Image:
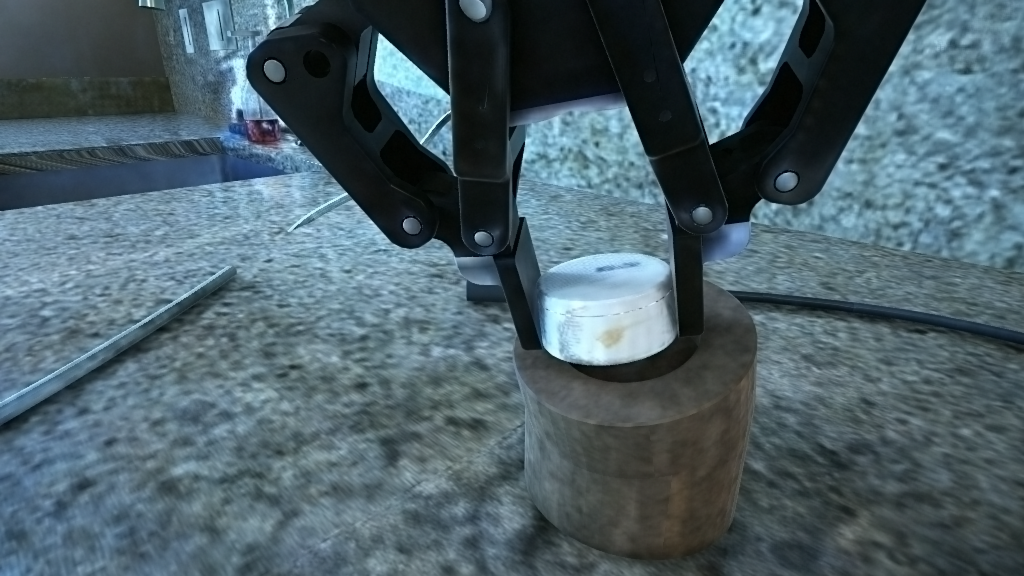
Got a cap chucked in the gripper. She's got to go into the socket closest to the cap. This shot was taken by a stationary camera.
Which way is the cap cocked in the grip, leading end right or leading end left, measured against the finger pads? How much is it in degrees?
0°

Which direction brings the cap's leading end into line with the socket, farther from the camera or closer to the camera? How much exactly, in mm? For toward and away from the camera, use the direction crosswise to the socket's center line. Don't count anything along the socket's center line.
4 mm farther

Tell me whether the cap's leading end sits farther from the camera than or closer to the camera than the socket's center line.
closer

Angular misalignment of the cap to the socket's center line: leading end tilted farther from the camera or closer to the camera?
closer

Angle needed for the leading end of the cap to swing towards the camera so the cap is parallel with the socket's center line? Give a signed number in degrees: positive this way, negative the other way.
-13

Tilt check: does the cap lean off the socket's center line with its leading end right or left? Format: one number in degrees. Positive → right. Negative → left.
-1

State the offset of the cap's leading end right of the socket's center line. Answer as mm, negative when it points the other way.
-6

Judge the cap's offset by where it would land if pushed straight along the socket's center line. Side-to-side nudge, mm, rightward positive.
6 mm
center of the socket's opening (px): [628, 333]
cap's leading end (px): [608, 332]
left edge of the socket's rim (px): [559, 341]
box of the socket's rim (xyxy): [559, 292, 700, 382]
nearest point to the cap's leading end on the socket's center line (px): [626, 321]
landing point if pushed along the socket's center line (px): [610, 344]
